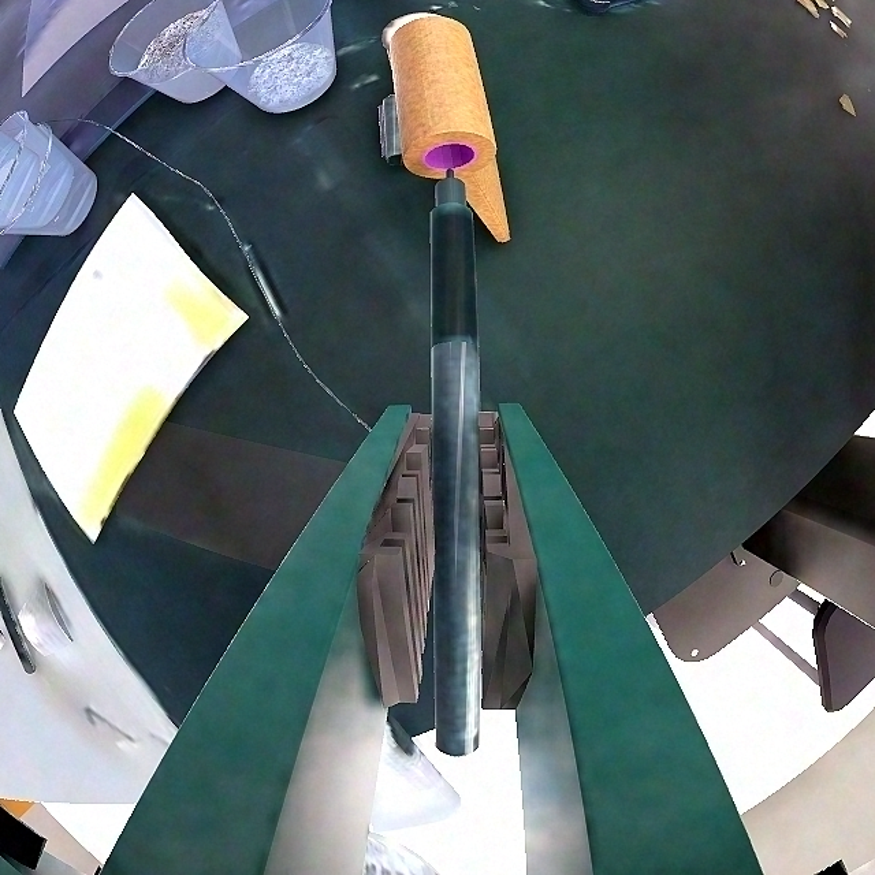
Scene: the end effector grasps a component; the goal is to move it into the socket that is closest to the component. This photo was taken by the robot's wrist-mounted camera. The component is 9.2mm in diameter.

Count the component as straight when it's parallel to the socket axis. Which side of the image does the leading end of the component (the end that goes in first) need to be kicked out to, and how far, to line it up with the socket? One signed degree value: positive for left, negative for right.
5°

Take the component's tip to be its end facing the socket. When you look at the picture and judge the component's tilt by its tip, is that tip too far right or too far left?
The tip is too far right.

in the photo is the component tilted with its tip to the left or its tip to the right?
right

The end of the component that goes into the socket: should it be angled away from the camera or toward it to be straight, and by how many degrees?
Toward the camera, 12°

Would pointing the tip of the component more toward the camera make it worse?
No

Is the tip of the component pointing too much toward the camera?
No
